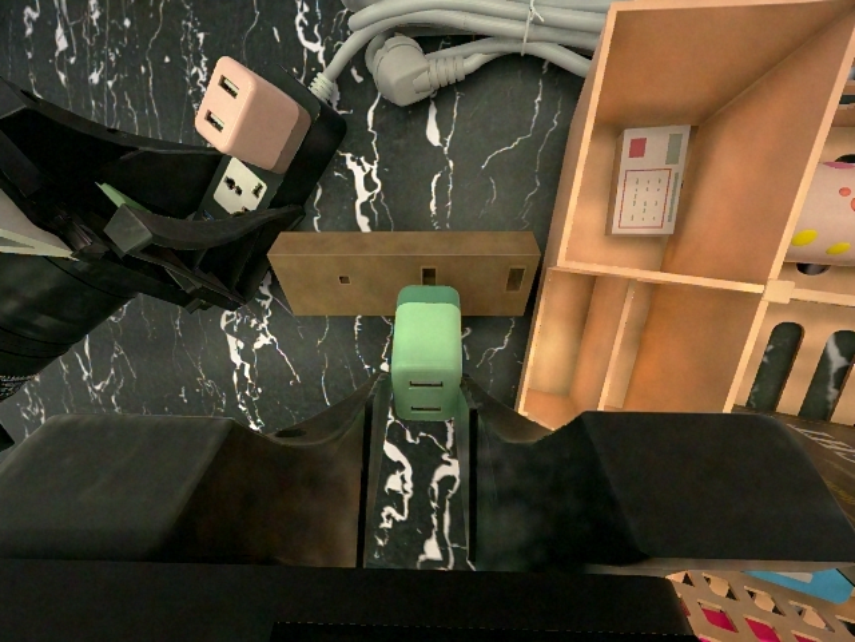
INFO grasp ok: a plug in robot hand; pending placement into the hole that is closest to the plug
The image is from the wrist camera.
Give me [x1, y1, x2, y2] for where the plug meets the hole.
[350, 230, 500, 380]
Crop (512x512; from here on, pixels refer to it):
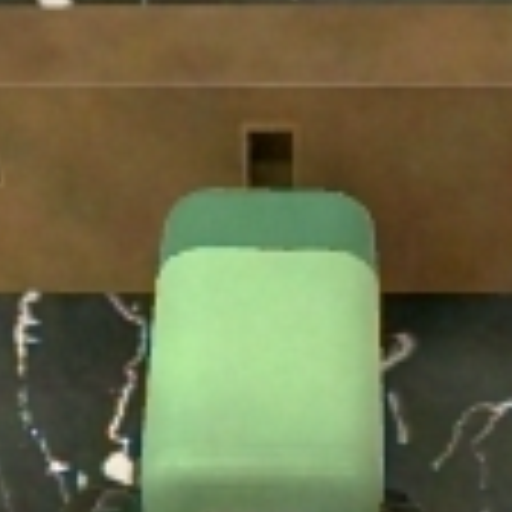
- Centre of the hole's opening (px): (270, 170)
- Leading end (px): (270, 219)
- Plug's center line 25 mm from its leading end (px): (266, 340)
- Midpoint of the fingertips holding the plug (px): (262, 478)
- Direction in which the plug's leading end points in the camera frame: [0.02, -0.71, 0.70]
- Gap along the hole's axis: 6 mm
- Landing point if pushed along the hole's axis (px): (270, 192)
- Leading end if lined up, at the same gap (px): (270, 197)
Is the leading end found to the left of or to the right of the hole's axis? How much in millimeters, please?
0 mm
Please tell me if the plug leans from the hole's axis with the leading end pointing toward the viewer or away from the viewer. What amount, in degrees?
1.1° away
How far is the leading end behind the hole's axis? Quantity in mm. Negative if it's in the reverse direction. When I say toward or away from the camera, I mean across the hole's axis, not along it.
4
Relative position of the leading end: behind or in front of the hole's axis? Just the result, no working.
Behind
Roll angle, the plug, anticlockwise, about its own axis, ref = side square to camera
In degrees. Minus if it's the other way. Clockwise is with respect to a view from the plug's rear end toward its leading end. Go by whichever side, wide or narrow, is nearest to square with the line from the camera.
0.5
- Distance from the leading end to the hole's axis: 4 mm
